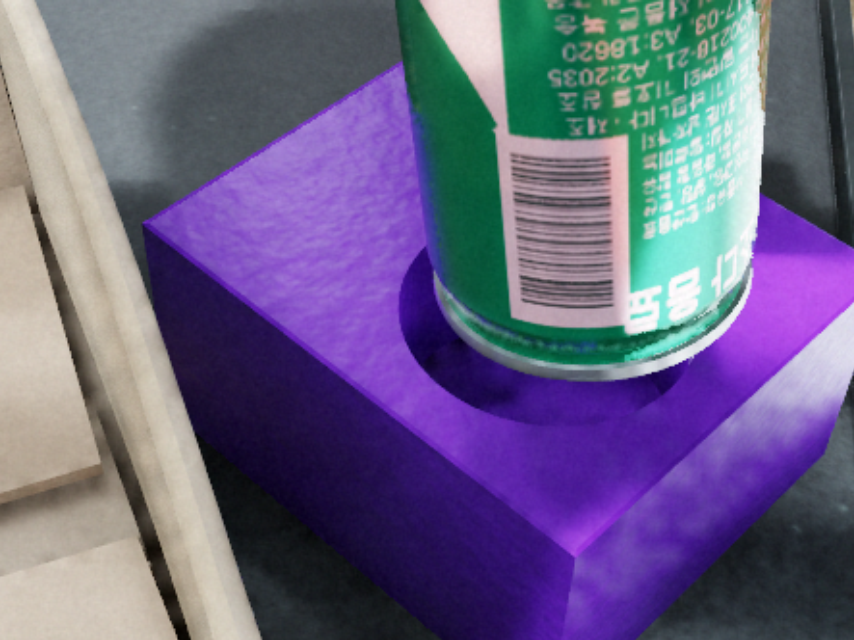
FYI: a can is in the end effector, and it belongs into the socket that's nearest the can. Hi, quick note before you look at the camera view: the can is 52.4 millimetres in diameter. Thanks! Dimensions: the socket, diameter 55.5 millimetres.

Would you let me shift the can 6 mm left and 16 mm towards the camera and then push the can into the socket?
No. That move goes the wrong way. Swing the can's tail end 8 degrees right and 3 degrees towards the camera, pivoting on its leading end. Move the can 6 mm left and 16 mm away from the camera. Then guide it straight in.
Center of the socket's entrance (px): (548, 308)
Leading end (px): (590, 271)
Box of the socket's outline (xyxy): [398, 205, 699, 426]
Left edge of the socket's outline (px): (400, 289)
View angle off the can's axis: 49 degrees
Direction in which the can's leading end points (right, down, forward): [0.10, 0.71, 0.70]

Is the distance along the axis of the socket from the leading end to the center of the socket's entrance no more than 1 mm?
No
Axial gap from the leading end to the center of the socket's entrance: 26 mm
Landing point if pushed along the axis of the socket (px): (575, 376)
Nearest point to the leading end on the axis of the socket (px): (562, 203)
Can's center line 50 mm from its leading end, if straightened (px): (628, 20)
